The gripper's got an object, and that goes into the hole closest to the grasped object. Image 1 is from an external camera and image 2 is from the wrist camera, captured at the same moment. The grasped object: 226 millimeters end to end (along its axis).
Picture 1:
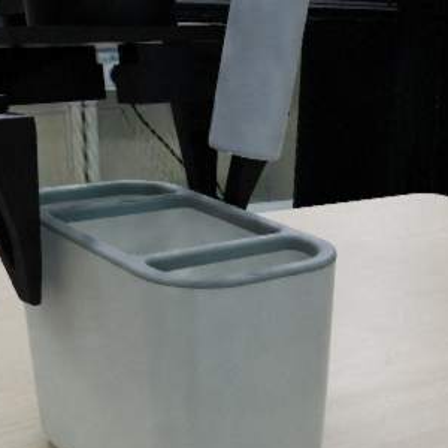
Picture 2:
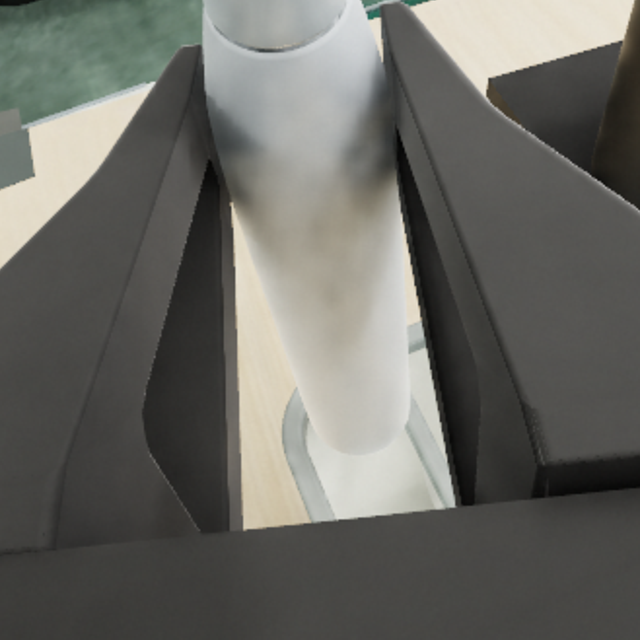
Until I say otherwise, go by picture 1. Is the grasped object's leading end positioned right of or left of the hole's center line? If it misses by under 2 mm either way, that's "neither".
neither
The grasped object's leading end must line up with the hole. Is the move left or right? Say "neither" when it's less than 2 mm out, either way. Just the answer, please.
neither
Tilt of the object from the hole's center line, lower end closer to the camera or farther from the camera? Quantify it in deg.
4° closer
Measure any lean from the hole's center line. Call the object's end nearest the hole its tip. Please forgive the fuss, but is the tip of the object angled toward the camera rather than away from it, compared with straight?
Yes
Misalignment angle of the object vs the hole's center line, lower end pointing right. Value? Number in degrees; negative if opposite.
-10
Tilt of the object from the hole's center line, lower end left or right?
Left
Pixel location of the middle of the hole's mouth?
[244, 256]
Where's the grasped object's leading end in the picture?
[243, 153]
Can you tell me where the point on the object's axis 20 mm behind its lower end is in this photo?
[254, 92]
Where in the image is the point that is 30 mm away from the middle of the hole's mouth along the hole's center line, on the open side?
[244, 170]
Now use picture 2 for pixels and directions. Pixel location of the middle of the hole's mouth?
[372, 470]
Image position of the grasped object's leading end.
[359, 408]
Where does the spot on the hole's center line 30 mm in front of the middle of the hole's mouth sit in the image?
[361, 421]
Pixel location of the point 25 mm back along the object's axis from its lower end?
[352, 375]
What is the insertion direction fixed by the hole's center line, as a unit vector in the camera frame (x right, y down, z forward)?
[0.13, 0.54, 0.83]
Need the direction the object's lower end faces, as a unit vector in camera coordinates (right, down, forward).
[0.09, 0.38, 0.92]
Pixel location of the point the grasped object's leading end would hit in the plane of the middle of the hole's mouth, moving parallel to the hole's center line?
[372, 468]
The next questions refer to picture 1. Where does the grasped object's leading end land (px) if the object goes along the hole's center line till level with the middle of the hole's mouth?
[242, 256]
